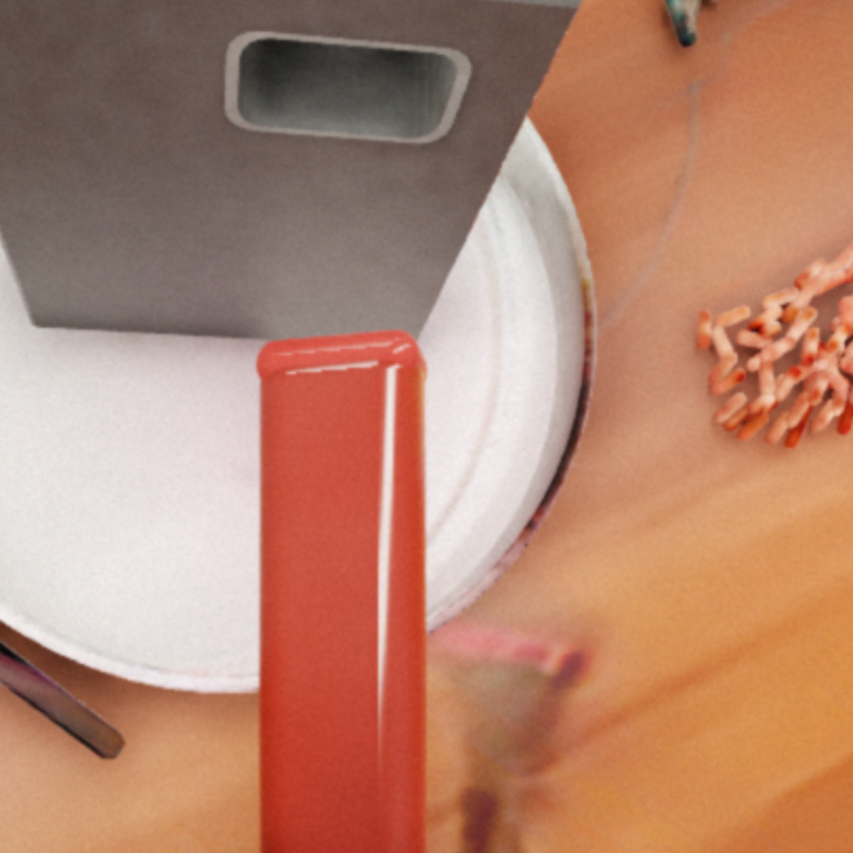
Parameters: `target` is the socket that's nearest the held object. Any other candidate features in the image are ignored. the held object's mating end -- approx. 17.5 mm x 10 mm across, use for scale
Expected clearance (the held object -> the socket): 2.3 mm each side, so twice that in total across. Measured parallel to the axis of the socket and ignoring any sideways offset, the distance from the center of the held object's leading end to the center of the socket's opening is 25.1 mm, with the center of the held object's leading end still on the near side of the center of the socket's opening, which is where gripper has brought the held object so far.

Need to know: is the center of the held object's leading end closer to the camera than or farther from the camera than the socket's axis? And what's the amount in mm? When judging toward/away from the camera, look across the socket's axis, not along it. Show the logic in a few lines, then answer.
Leading end at [342, 345], socket at [344, 91]
Gap along the axis ≈ 25.1 mm
Pushed straight in, it lands at [343, 118]
Its miss has a component of 27.0 px farther from the camera
Scale that way ≈ 5.76 px/mm
Offset = 27.0 / 5.76 = 4.7 mm
So: 4.7 mm farther
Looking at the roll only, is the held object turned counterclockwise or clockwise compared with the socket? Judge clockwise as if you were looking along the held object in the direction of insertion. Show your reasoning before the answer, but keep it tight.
Across its leading end, its midline runs from [266, 351] to [421, 338]
Matched to the socket, that would run from [262, 341] to [421, 348]
So it's rolled about 21° counterclockwise
So: counterclockwise
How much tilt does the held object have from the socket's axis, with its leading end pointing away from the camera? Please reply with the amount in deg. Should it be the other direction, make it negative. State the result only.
-2
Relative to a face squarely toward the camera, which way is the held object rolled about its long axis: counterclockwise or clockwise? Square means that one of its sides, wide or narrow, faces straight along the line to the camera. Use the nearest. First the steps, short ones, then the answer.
Across its leading end, its midline runs from [266, 351] to [421, 338]
Square to the camera, that would run from [262, 345] to [422, 345]
So it's rolled about 14° counterclockwise
So: counterclockwise
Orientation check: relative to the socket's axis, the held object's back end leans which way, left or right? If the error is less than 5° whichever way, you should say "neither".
neither
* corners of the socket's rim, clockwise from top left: [240, 35], [464, 55], [434, 140], [236, 124]
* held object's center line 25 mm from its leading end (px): [342, 578]
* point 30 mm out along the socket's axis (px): [343, 373]
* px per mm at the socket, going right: 9.6
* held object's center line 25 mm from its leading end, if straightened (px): [341, 576]
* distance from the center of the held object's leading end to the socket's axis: 4.7 mm
